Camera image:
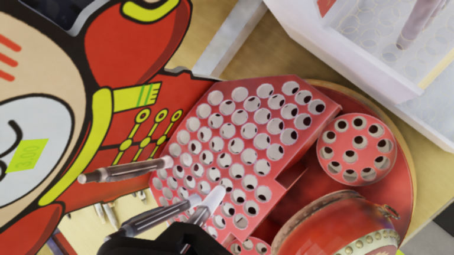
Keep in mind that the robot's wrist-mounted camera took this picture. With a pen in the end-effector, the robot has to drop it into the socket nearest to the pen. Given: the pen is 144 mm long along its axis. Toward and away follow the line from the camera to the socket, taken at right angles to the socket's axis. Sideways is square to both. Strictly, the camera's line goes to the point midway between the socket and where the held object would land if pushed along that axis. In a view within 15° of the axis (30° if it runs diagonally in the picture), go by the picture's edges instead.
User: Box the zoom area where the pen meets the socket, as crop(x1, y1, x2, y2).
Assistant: crop(160, 120, 260, 220)
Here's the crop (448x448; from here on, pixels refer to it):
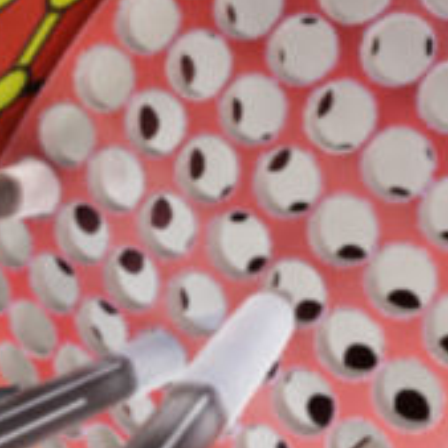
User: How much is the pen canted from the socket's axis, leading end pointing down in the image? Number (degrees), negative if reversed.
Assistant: -8
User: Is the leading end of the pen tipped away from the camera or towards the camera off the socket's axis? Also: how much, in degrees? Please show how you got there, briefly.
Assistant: Leading end at x=284, y=297
50 mm back along its center line: x=209, y=395
If it were straight, that would be at x=155, y=370
The difference has a component of 32.9 px towards the camera
At about 5.57 px/mm, that's 32.9 / 5.57 = 5.9 mm
Its tail end leans asin(5.9 / 50) = 7° that way, so its leading end points away from the camera
Final answer: Away, 7°
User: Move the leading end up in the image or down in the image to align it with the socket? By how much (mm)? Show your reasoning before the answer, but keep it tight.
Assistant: Leading end at x=284, y=297, socket at x=293, y=293
Gap along the axis ≈ 4.4 mm
Pushed straight in, it lands at x=293, y=292
Its miss has a component of 1.0 px up in the image
Scale that way ≈ 5.2 px/mm
Offset = 1.0 / 5.2 = 0.2 mm
Final answer: Down, 0.2 mm
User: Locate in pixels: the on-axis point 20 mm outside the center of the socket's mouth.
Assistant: x=249, y=317
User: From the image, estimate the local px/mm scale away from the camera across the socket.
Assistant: 4.6
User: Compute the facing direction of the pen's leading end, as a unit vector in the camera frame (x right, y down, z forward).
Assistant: [0.22, -0.10, 0.97]
